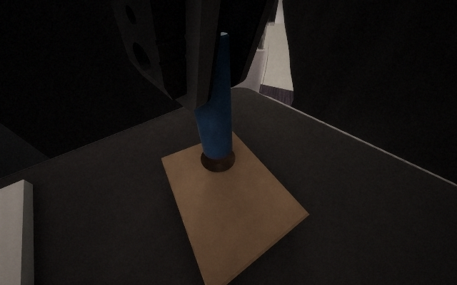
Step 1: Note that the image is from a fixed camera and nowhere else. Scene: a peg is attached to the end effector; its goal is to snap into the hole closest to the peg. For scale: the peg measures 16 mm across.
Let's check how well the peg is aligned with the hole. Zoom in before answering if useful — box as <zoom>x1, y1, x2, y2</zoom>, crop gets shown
<zoom>140, 90, 270, 220</zoom>
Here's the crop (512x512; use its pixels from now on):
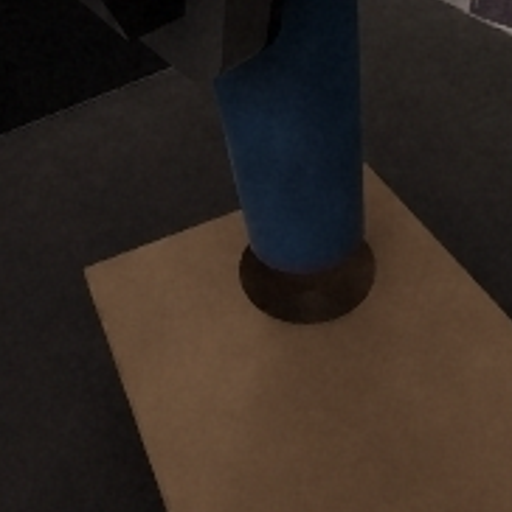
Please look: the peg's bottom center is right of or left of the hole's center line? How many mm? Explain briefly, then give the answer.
Bottom at (307, 232), hole at (308, 265)
Gap along the axis ≈ 7.6 mm
Pushed straight in, it lands at (308, 266)
Its miss has a component of 0.1 px left
Scale that way ≈ 6.79 px/mm
Offset = 0.1 / 6.79 = 0.0 mm
=> 0.0 mm
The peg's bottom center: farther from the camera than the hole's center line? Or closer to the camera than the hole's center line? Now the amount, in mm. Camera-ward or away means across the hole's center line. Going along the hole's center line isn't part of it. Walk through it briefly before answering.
Bottom at (307, 232), hole at (308, 265)
Gap along the axis ≈ 7.6 mm
Pushed straight in, it lands at (308, 266)
Its miss has a component of 0.9 px closer to the camera
Scale that way ≈ 5.32 px/mm
Offset = 0.9 / 5.32 = 0.2 mm
=> 0.2 mm closer
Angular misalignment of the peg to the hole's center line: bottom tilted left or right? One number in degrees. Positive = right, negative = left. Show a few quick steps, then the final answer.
Bottom at (307, 232)
20 mm back along its center line: (291, 108)
If it were straight, that would be at (304, 114)
The difference has a component of 12.6 px left
At about 8.85 px/mm, that's 12.6 / 8.85 = 1.4 mm
Its back end leans asin(1.4 / 20) = 4° that way, so its bottom points right
=> 4
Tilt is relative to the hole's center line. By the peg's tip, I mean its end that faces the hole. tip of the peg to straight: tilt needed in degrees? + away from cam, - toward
+4°
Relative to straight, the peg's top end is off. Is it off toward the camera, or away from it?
away
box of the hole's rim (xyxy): [239, 216, 375, 324]
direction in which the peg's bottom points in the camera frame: [0.04, 0.74, 0.67]
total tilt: 6 deg
